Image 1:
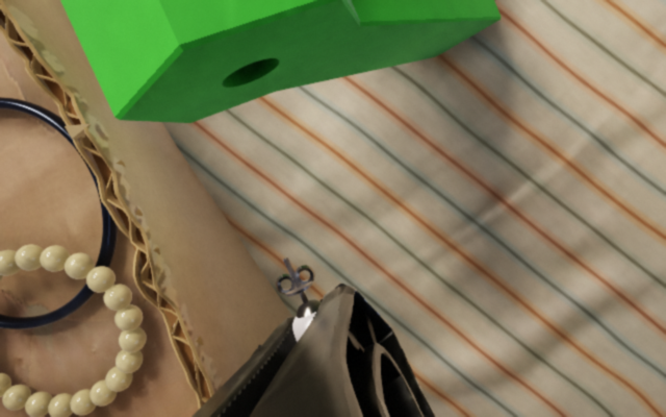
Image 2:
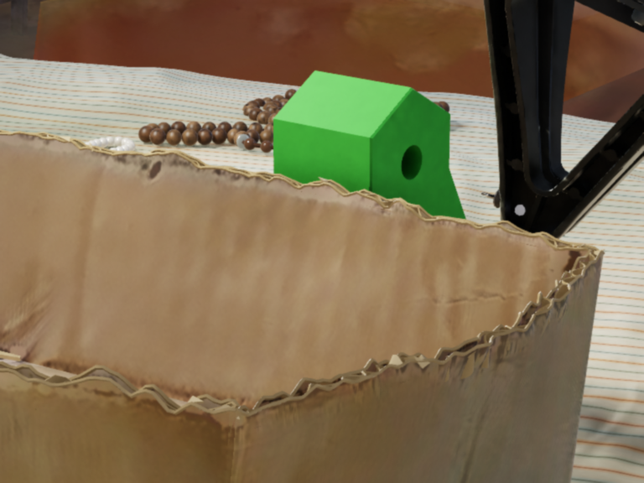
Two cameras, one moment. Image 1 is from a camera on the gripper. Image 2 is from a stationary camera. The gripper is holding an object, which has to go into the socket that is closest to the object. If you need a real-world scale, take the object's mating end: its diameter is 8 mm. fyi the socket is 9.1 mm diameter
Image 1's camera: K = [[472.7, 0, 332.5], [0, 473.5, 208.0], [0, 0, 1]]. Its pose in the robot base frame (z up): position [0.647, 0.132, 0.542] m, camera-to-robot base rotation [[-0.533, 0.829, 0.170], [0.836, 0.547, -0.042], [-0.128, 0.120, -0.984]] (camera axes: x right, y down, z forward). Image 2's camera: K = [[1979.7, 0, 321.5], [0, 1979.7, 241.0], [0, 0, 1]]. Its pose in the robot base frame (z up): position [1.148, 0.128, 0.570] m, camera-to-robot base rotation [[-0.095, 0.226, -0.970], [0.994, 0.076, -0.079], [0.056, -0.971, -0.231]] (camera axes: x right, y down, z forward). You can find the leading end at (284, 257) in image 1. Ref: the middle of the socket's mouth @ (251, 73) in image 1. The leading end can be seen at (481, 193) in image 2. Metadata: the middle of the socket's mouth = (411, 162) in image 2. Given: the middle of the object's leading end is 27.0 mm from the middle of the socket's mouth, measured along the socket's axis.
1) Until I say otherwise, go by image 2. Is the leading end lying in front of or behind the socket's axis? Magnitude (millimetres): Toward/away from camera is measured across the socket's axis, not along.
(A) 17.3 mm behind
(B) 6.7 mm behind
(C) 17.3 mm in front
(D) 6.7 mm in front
D

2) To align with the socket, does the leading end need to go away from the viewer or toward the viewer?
Away

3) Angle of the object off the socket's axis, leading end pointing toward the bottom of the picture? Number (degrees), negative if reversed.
-4

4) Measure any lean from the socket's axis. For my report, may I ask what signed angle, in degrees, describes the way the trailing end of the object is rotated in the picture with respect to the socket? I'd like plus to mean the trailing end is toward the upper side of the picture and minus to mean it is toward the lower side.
-4°

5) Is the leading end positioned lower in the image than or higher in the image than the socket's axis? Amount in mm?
Lower, 4.0 mm

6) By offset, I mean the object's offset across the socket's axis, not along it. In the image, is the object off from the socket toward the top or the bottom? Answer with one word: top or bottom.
bottom
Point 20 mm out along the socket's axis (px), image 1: (307, 199)
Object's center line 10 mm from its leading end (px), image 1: (311, 313)
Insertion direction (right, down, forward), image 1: [-0.40, -0.91, -0.06]
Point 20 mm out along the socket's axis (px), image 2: (476, 175)
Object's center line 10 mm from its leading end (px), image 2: (515, 203)
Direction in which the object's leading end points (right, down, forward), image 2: [-0.77, -0.26, 0.58]
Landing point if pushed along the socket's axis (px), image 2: (393, 174)
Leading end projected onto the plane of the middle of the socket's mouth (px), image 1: (212, 97)

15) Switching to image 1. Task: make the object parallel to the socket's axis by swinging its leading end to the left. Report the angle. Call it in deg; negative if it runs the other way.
-1

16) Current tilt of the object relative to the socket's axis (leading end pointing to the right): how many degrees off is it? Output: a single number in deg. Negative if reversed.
-1
